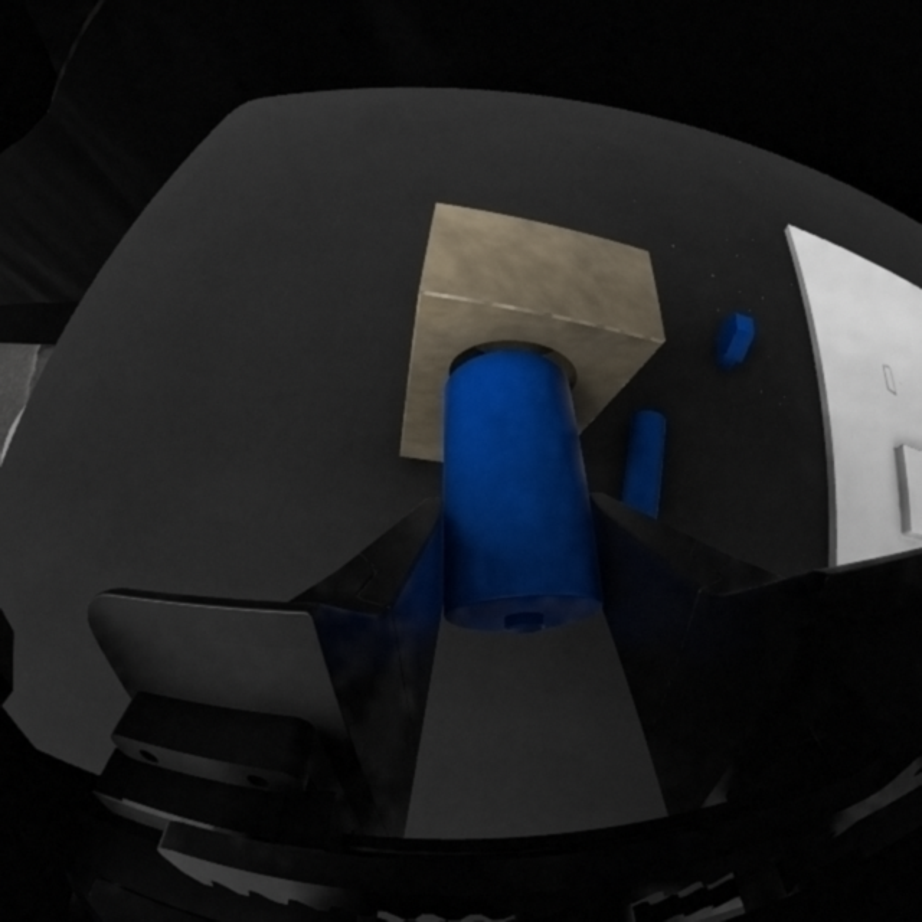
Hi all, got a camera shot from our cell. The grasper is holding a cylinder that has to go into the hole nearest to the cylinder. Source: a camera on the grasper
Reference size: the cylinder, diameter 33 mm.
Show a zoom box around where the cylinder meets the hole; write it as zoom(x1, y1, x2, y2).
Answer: zoom(300, 270, 750, 720)
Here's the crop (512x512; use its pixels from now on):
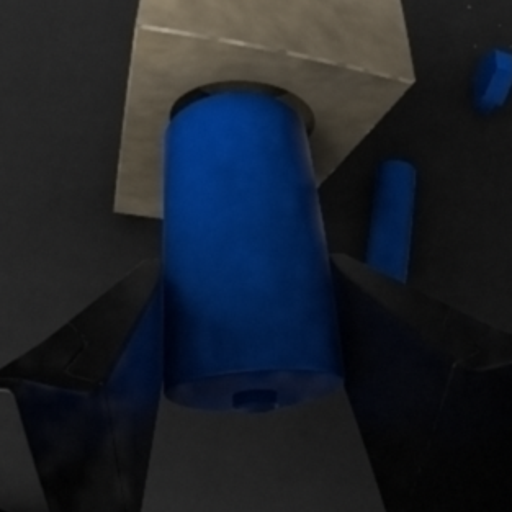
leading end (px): (234, 140)
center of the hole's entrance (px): (241, 123)
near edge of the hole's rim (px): (244, 80)
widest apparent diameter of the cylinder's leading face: 143 px
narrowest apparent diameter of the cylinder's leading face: 90 px
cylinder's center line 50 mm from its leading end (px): (251, 351)
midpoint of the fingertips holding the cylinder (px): (239, 281)
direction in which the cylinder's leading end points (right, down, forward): [-0.02, -0.86, 0.52]
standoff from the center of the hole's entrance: 4 mm
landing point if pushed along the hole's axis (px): (235, 124)
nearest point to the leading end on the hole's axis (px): (241, 139)
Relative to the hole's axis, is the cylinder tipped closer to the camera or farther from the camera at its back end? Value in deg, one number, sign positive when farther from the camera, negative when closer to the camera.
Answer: -10
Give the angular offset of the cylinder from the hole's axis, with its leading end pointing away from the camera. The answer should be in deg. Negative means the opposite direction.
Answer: +10
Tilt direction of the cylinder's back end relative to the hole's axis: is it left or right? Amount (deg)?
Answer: right, 7°
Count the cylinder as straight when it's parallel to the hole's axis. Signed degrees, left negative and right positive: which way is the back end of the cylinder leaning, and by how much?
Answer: +7°
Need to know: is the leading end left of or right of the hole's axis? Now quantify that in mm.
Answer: left, 2 mm
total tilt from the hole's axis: 12°
